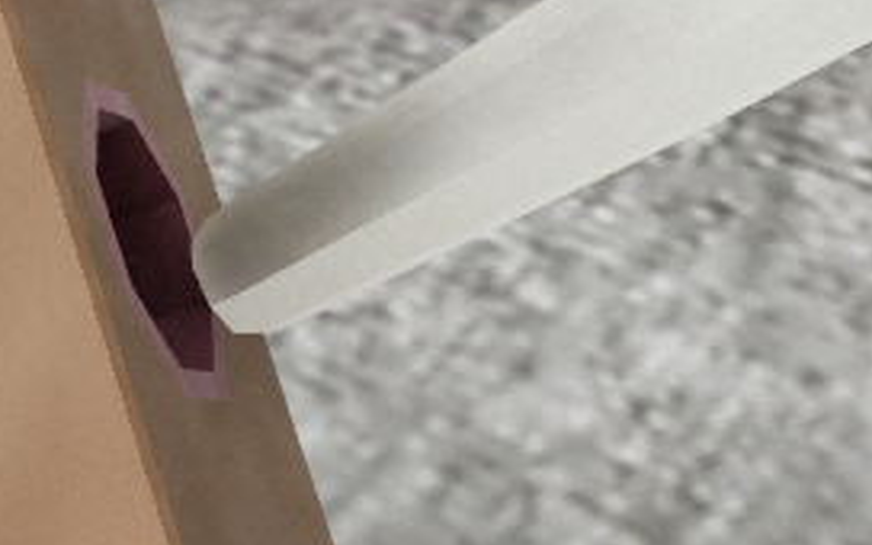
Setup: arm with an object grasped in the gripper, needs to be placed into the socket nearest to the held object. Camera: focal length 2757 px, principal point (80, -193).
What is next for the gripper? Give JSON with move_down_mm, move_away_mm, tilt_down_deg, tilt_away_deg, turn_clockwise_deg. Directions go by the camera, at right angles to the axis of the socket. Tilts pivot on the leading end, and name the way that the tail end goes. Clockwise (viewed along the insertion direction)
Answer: {"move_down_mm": -3.6, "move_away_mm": -3.2, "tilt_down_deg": 8, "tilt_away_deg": 6, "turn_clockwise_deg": 0}
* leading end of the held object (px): (221, 287)
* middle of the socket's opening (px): (156, 240)
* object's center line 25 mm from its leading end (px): (610, 68)
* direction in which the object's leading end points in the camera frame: [-0.80, 0.51, 0.30]
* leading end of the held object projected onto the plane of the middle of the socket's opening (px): (193, 297)
